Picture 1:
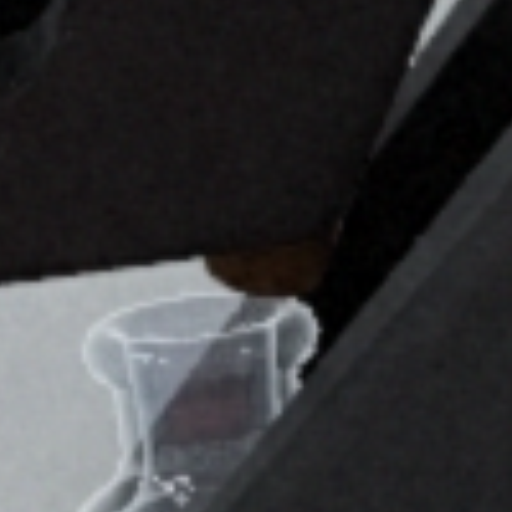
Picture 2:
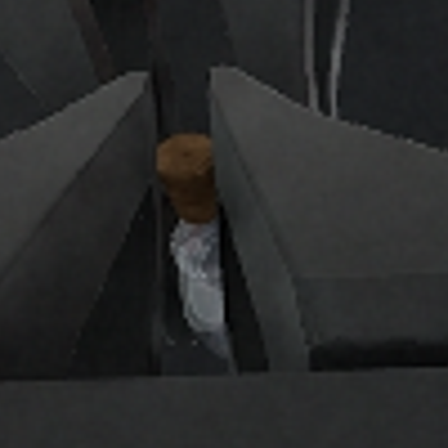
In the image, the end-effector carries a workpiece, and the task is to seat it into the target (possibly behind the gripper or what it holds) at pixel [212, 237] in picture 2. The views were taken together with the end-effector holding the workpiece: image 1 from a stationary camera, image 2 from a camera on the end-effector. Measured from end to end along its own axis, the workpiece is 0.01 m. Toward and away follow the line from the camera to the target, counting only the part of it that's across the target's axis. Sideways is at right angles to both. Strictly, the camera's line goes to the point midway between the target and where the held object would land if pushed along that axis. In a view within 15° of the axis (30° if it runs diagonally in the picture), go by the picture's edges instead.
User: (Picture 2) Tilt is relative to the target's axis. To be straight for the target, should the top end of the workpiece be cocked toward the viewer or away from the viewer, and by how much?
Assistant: Toward the viewer, 10°
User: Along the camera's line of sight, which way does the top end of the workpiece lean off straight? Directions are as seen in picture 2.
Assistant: Away from the camera
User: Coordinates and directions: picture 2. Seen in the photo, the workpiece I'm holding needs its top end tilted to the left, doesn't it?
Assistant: Yes
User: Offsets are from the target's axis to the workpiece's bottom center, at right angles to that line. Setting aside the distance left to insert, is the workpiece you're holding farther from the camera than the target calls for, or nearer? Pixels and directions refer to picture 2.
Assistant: Farther
